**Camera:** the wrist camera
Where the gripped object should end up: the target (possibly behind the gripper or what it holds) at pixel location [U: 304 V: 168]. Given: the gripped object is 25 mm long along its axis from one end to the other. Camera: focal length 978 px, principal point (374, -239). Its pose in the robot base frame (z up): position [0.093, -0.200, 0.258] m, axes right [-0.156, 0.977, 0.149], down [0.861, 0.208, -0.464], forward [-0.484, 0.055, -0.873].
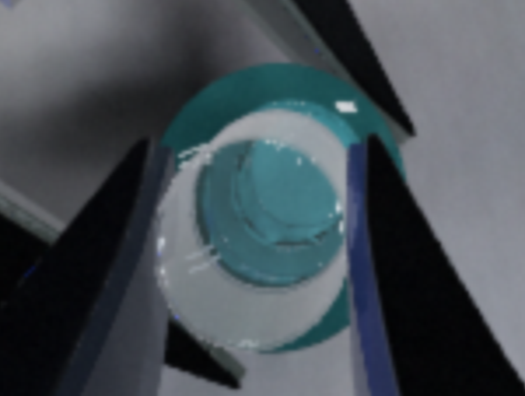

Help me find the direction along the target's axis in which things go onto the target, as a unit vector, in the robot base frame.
[0.00, 0.00, -1.00]
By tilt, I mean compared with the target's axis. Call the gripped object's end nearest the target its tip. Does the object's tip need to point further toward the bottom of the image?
Yes
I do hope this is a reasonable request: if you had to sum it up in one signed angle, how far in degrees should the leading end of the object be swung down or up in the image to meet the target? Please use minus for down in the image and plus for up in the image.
-12°
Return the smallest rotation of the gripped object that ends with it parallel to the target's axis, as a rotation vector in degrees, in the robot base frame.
[-6, -13, 0]
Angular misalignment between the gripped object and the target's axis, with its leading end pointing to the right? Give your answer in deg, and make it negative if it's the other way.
+8
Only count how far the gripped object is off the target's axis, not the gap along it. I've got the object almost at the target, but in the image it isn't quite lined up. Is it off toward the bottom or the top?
bottom
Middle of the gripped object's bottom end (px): (274, 199)
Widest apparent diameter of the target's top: 119 px
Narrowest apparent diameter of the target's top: 108 px
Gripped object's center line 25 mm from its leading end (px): (251, 241)
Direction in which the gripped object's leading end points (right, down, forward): [-0.01, 0.27, 0.96]
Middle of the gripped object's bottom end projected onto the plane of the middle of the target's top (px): (269, 205)
